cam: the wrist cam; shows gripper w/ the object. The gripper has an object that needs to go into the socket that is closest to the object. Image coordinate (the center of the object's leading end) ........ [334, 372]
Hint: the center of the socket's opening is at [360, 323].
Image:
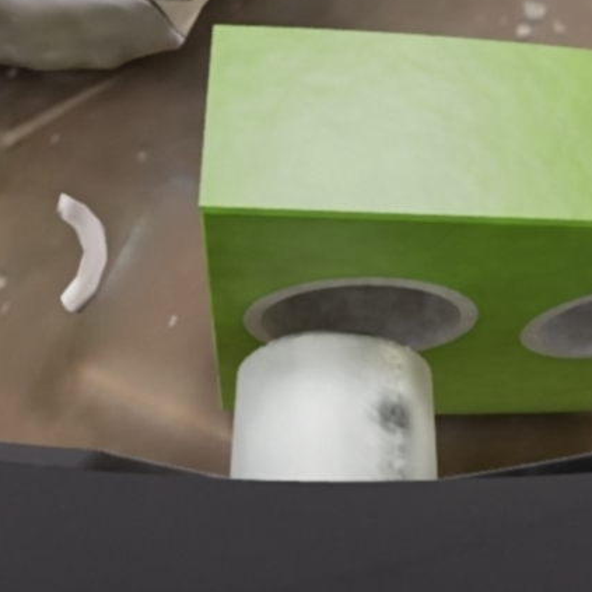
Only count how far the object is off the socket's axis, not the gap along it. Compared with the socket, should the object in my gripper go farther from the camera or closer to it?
It should go closer to the camera.
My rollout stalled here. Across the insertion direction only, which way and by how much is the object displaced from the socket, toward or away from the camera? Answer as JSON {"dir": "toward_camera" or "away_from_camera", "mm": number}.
{"dir": "away_from_camera", "mm": 5.5}
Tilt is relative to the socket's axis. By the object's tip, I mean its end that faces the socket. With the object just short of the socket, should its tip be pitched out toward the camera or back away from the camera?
Out toward the camera
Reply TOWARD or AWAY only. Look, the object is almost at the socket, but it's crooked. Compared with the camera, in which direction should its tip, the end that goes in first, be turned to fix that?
TOWARD
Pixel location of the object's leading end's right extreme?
[429, 370]
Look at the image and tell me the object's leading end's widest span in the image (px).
191 px
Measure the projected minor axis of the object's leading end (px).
85 px
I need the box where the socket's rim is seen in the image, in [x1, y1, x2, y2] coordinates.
[260, 285, 460, 353]
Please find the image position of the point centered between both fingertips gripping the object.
[331, 519]
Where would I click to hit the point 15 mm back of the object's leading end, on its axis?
[333, 452]
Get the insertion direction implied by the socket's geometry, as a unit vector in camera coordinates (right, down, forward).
[0.03, -0.89, 0.46]
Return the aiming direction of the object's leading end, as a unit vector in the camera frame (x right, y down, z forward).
[0.05, -0.79, 0.61]
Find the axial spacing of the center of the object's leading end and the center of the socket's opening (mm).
7.2 mm
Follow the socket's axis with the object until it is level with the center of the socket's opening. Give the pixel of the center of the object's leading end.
[334, 334]
